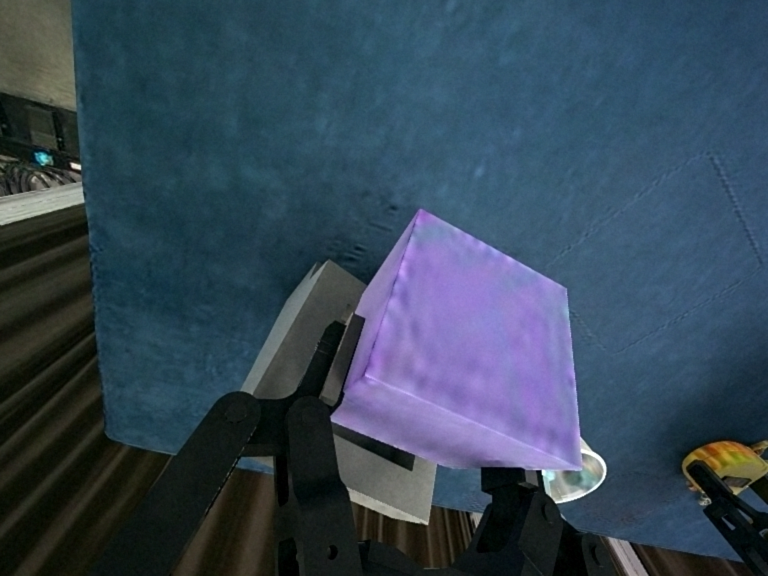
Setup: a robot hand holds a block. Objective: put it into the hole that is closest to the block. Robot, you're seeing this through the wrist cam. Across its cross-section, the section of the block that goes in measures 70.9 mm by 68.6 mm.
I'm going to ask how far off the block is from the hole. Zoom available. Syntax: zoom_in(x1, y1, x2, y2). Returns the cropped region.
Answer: zoom_in(180, 136, 620, 576)
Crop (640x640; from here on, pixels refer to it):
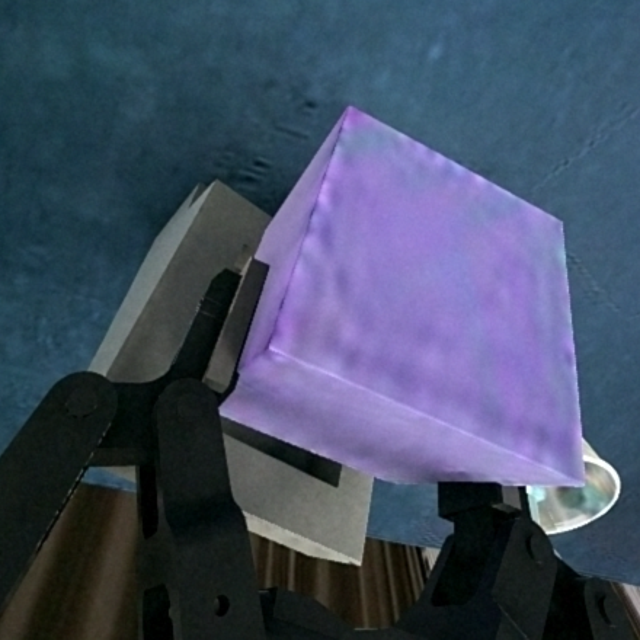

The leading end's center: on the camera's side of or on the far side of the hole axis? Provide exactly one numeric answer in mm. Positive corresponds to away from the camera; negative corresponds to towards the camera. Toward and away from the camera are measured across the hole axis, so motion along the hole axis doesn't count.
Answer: -0.7
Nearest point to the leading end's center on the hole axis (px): (324, 345)

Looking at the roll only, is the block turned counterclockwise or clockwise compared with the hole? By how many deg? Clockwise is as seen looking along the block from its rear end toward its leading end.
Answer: Counterclockwise, 1.4 degrees
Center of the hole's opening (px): (287, 358)
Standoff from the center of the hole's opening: 23.7 mm

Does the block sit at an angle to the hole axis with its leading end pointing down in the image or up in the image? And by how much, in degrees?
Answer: Down, 5.2 degrees
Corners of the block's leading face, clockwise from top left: (265, 229), (417, 302), (391, 484), (193, 404)
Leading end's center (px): (322, 345)
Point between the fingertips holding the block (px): (362, 330)
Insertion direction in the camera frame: [-0.57, 0.41, 0.71]

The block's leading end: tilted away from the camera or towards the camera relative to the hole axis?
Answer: Away

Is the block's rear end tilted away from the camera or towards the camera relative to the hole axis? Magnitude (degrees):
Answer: Towards, 12.8 degrees
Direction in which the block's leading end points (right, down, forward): [-0.36, 0.47, 0.81]
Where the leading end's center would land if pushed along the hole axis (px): (286, 358)
